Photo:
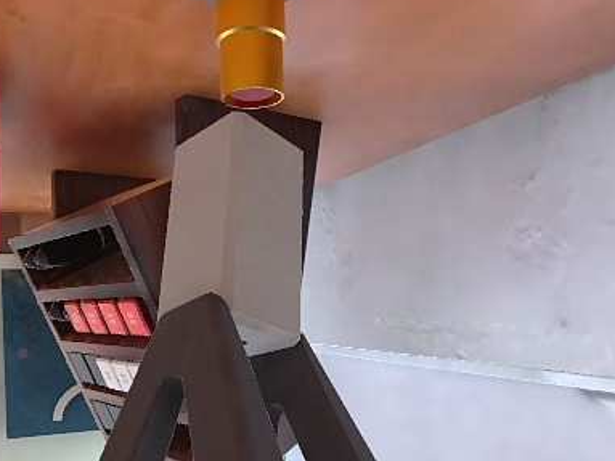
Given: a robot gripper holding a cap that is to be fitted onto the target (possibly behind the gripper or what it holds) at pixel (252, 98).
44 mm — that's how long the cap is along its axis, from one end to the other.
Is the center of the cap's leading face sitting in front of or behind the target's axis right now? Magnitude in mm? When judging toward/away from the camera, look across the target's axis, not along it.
8.9 mm behind
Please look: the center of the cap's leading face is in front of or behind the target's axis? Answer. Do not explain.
behind
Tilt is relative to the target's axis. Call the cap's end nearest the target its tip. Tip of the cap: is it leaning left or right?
Right.
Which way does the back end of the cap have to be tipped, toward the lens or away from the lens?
Away from the lens
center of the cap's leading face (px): (239, 152)
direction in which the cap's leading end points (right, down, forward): [0.06, -0.92, 0.39]
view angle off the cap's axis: 55°
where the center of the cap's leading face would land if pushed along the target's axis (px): (238, 112)
